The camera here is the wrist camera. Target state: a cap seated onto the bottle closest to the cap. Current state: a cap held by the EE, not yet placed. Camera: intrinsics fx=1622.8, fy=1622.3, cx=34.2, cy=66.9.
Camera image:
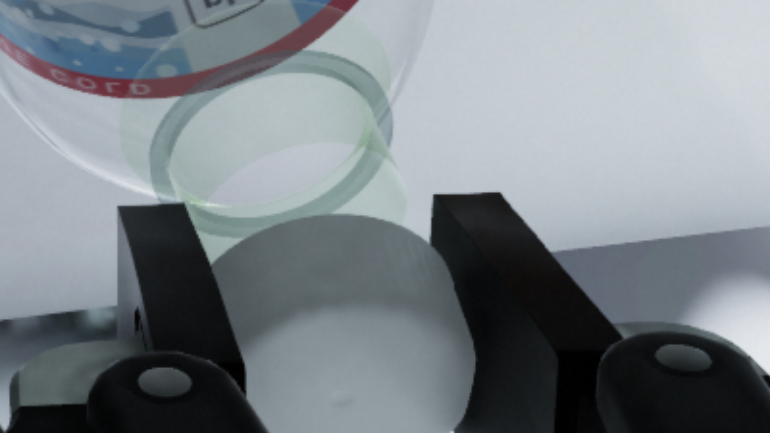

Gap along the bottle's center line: 25.1 mm
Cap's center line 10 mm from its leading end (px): (338, 390)
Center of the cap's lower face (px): (318, 316)
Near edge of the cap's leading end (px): (283, 222)
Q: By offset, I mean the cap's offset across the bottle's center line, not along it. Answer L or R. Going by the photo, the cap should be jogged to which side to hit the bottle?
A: R
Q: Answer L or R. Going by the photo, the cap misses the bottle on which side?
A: L
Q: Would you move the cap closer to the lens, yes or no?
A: No
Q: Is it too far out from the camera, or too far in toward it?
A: Too far in toward the camera, 2.1 mm.
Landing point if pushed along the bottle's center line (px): (255, 146)
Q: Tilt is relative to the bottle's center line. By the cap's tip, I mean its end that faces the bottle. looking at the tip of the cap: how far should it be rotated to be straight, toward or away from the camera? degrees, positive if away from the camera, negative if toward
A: -7°
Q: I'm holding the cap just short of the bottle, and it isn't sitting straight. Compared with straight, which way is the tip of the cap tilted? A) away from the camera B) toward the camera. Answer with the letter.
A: A
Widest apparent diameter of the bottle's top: 251 px
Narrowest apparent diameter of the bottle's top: 170 px
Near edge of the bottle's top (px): (241, 68)
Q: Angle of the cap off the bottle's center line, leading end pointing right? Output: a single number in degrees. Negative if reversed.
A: +4
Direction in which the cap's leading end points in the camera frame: [-0.05, -0.59, 0.81]
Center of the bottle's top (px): (273, 153)
